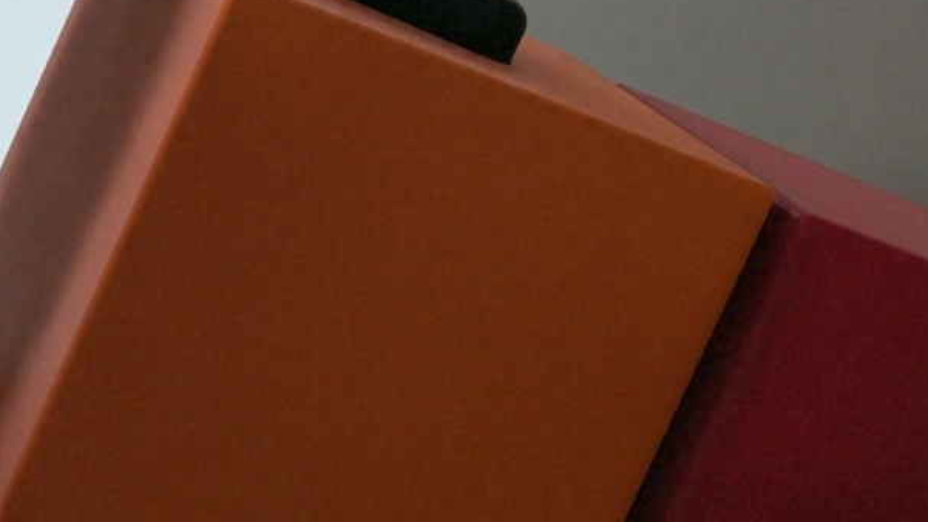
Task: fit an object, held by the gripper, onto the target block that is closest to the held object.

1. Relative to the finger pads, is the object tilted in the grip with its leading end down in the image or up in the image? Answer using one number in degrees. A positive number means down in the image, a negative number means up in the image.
-1
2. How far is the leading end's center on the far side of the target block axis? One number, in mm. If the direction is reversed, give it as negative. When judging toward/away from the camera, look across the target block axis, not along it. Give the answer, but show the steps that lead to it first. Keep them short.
Leading end at [556, 343], target block at [589, 363]
Gap along the axis ≈ 2.7 mm
Pushed straight on, it lands at [579, 351]
Its miss has a component of 13.2 px away from the camera
Scale that way ≈ 4.61 px/mm
Offset = 13.2 / 4.61 = 2.9 mm
=> 2.9
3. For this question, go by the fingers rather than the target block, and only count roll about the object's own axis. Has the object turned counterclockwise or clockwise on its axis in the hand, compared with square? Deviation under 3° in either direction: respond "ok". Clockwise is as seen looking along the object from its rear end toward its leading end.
ok
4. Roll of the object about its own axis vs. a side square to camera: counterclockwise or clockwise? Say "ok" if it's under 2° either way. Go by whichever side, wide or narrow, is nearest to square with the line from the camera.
Clockwise
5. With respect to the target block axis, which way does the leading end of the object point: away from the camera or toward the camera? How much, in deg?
Away, 3°
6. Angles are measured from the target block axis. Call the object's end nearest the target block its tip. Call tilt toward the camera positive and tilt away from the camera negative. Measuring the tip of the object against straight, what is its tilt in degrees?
-3°
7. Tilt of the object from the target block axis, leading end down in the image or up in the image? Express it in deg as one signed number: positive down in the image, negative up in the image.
0
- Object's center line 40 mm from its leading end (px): [161, 220]
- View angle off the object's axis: 62°
